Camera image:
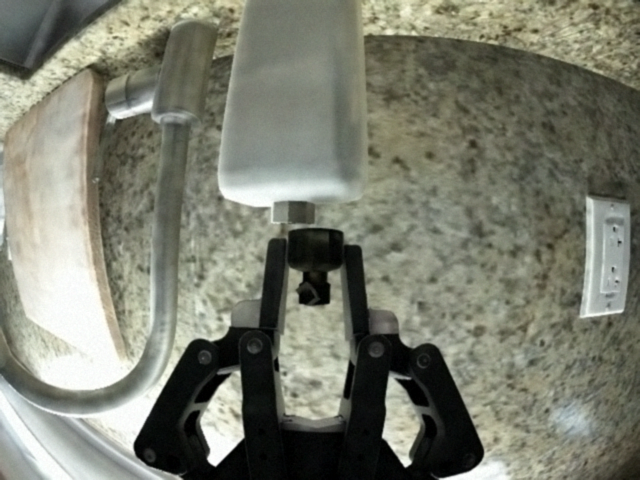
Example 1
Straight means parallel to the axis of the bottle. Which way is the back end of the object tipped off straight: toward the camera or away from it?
The back end is tipped toward the camera.
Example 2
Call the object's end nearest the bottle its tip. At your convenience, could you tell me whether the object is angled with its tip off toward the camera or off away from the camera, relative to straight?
Away
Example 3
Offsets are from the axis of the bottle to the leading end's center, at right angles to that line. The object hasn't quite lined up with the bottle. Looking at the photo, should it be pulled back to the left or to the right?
It should be pulled back to the left.
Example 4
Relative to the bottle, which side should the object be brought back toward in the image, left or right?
Left
